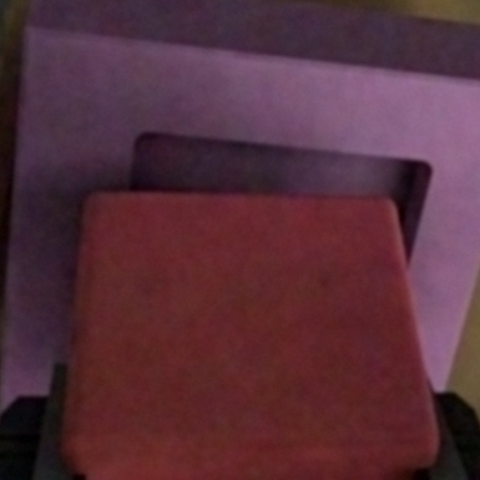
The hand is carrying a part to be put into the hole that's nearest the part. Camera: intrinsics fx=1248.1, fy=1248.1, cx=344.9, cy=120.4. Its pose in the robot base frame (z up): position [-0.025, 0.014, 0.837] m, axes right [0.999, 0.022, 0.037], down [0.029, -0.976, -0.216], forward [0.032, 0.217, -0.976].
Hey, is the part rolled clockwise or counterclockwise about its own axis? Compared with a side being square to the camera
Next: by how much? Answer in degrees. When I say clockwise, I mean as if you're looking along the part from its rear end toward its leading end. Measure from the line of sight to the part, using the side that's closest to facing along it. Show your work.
Across its leading end, its midline runs from (88, 297) to (375, 298)
Square to the camera, that would run from (89, 306) to (376, 290)
So it's rolled about 5° clockwise
=> 5° clockwise
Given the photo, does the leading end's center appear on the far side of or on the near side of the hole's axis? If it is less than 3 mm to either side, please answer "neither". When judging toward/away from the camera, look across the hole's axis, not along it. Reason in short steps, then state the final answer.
Leading end at (234, 298), hole at (265, 271)
Gap along the axis ≈ 5.9 mm
Pushed straight in, it lands at (233, 277)
Its miss has a component of 4.3 px to the far side
Scale that way ≈ 4.57 px/mm
Offset = 4.3 / 4.57 = 0.9 mm
=> neither
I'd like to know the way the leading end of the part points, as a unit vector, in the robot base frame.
[-0.09, 0.77, -0.64]
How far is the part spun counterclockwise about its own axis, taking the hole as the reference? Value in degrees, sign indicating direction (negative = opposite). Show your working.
Across its leading end, its midline runs from (88, 297) to (375, 298)
Matched to the hole, that would run from (88, 288) to (372, 307)
So it's rolled about 5° counterclockwise
=> 5
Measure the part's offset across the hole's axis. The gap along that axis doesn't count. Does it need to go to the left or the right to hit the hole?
right
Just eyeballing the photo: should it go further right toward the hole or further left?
It should go further right.
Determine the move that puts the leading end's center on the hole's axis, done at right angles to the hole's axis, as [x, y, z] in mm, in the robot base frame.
[5.7, 1.3, 0.4]
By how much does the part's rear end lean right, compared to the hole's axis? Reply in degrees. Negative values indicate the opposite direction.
0
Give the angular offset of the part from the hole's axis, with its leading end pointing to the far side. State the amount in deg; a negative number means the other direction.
-8
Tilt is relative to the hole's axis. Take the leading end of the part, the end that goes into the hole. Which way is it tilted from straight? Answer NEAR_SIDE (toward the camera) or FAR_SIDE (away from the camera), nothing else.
NEAR_SIDE
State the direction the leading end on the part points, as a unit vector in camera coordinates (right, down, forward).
[-0.10, -0.61, 0.78]
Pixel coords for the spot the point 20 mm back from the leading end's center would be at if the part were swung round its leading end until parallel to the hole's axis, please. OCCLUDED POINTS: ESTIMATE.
(238, 375)
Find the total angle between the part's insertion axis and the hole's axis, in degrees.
8
